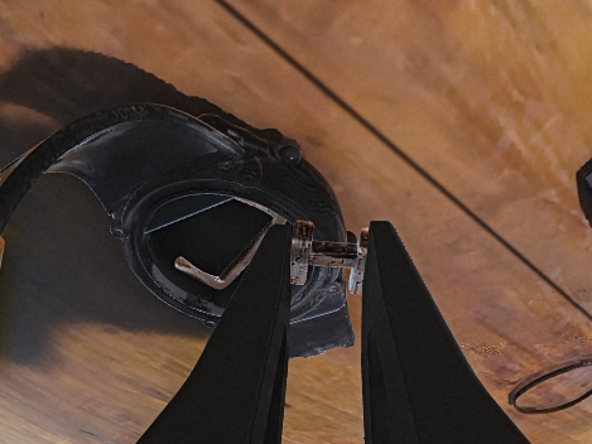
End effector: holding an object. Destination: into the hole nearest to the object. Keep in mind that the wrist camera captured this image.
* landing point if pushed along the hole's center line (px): [332, 222]
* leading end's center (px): [331, 251]
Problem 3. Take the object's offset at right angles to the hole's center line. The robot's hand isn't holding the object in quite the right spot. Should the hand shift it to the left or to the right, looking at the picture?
It should shift it to the left.
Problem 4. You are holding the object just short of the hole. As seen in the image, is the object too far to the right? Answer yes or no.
Yes
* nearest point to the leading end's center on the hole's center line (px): [219, 291]
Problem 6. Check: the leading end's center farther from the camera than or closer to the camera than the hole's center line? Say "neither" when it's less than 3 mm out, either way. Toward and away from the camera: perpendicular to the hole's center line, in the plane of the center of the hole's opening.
closer
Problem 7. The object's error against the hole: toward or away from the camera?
Toward
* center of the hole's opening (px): [225, 263]
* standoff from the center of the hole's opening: 0.0074 m
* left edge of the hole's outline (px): [140, 247]
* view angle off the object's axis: 46°
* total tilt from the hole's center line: 0°
